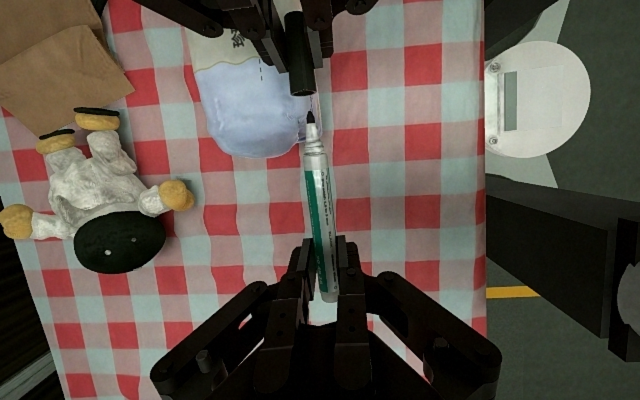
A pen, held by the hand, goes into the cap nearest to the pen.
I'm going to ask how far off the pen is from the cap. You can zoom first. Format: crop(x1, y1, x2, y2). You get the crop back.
crop(260, 70, 360, 170)
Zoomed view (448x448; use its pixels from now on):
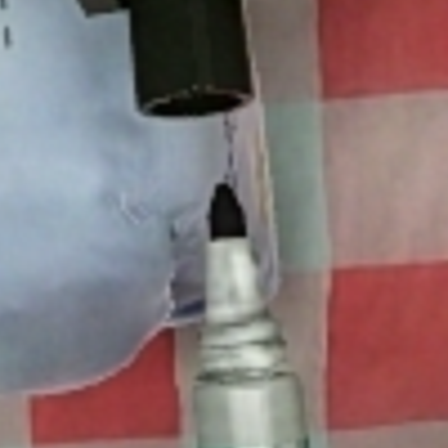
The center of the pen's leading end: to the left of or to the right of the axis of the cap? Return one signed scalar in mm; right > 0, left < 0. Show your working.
Leading end at (222, 183), cap at (196, 105)
Gap along the axis ≈ 11.0 mm
Pushed straight in, it lands at (212, 98)
Its miss has a component of 17.3 px right
Scale that way ≈ 7.36 px/mm
Offset = 17.3 / 7.36 = 2.4 mm
=> 2.4
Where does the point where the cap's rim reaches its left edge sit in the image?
(149, 110)
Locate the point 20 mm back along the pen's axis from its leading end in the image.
(239, 332)
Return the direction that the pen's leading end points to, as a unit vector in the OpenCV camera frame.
[-0.12, -0.97, -0.21]
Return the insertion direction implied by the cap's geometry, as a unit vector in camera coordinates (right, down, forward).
[-0.11, -0.98, -0.17]
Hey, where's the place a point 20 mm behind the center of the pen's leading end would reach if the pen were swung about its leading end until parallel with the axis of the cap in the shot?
(238, 332)
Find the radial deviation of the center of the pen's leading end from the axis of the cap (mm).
4.3
